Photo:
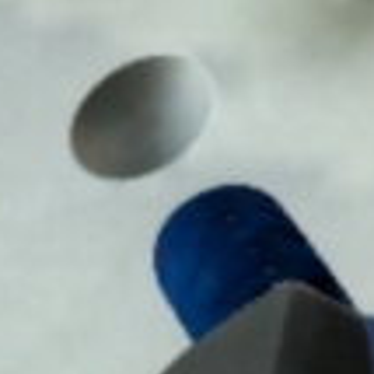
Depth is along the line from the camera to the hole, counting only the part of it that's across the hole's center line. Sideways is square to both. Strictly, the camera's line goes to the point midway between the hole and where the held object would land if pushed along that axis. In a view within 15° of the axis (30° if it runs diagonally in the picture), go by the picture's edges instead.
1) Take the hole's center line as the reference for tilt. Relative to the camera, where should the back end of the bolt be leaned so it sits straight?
Away from the camera
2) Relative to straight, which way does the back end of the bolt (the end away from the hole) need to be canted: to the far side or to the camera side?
Far side
